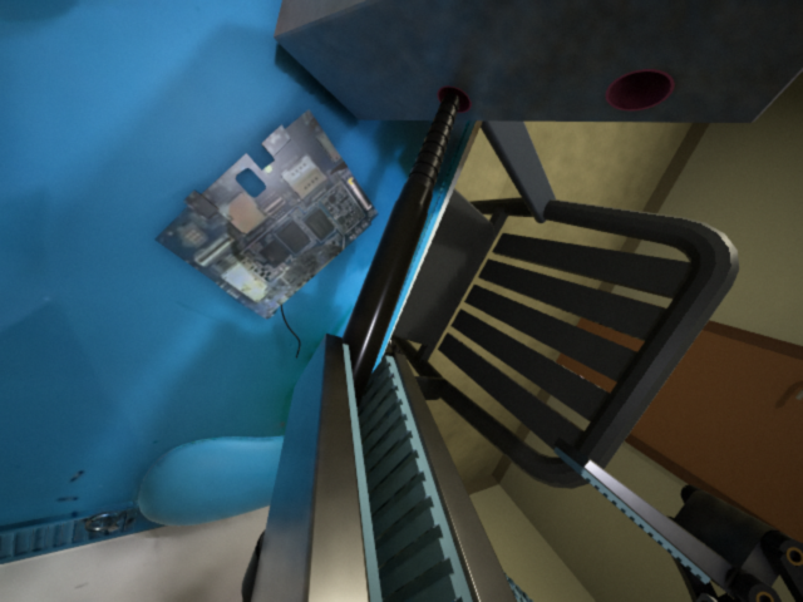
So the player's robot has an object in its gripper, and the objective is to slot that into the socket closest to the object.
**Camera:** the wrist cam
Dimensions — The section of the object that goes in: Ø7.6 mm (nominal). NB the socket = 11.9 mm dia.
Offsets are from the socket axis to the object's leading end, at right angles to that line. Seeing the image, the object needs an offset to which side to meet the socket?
The right
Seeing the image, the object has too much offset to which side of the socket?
The left
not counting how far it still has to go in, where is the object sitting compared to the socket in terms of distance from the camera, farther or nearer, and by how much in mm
nearer, 2.1 mm
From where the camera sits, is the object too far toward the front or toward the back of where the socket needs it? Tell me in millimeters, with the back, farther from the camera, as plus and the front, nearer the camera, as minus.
-2.1 mm
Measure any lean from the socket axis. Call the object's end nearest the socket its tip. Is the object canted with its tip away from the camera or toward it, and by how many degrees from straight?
Tip away from the camera, 15°
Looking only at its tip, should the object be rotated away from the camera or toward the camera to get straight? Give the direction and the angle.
Toward the camera, 15°
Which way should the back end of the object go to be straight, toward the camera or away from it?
Away from the camera, by 15°.
